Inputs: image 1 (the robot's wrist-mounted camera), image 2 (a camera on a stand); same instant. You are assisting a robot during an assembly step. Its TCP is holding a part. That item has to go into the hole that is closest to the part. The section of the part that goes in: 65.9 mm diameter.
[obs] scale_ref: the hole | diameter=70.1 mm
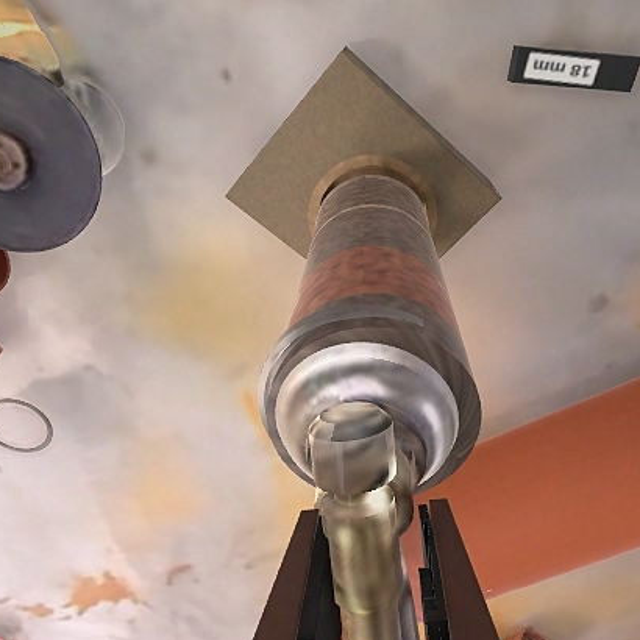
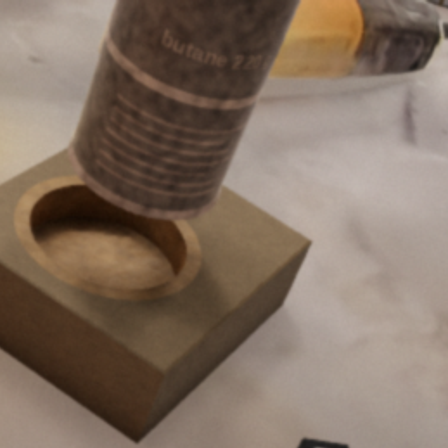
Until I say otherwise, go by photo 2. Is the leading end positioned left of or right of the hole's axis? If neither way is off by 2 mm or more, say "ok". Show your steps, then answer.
Leading end at (144, 170), hole at (109, 234)
Gap along the axis ≈ 35.5 mm
Pushed straight in, it lands at (123, 235)
Its miss has a component of 13.2 px right
Scale that way ≈ 2.31 px/mm
Offset = 13.2 / 2.31 = 5.7 mm
Answer: Right

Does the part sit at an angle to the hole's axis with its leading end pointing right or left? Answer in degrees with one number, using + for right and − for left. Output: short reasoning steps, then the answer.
Leading end at (144, 170)
50 mm back along its center line: (182, 68)
If it were straight, that would be at (178, 67)
The difference has a component of 4.4 px right
At about 2.58 px/mm, that's 4.4 / 2.58 = 1.7 mm
Its tail end leans asin(1.7 / 50) = 2° that way, so its leading end points left
Answer: -2
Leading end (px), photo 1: (371, 229)
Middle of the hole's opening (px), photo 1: (372, 218)
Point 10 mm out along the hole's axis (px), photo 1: (372, 224)
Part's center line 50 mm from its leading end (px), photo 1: (372, 263)
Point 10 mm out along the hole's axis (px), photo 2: (115, 216)
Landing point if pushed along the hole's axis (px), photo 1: (371, 209)

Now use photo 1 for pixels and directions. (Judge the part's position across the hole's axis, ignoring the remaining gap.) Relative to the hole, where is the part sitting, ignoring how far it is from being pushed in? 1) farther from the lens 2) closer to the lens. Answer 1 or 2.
2

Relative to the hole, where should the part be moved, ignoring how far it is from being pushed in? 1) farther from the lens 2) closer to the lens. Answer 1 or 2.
1

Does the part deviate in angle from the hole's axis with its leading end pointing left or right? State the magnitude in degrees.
0 degrees
